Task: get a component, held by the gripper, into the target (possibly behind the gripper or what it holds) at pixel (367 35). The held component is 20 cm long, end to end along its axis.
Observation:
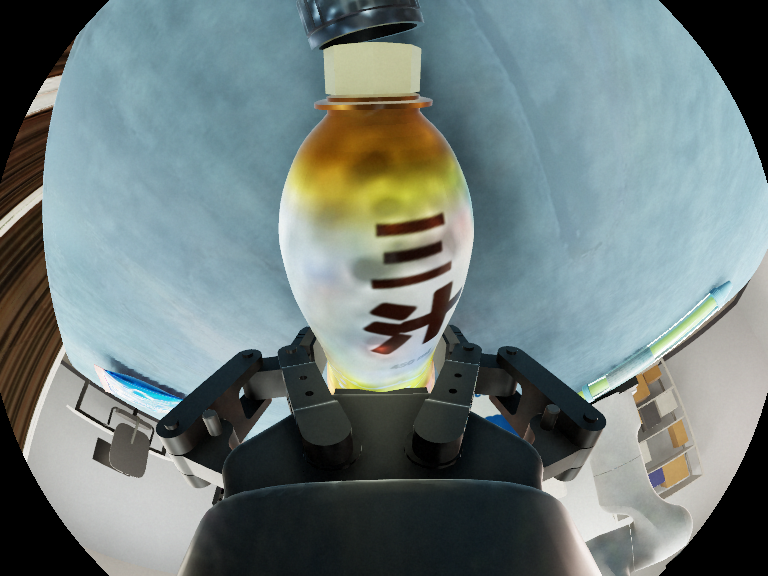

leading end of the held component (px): [372, 46]
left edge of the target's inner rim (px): [319, 49]
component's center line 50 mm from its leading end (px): [375, 205]
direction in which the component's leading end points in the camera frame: [0.00, -0.71, -0.70]
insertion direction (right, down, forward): [-0.24, -0.68, -0.69]
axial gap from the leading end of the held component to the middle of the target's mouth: 4 mm
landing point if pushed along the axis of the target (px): [368, 34]
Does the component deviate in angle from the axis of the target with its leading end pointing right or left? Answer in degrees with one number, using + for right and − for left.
14
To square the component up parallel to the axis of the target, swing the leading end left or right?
left
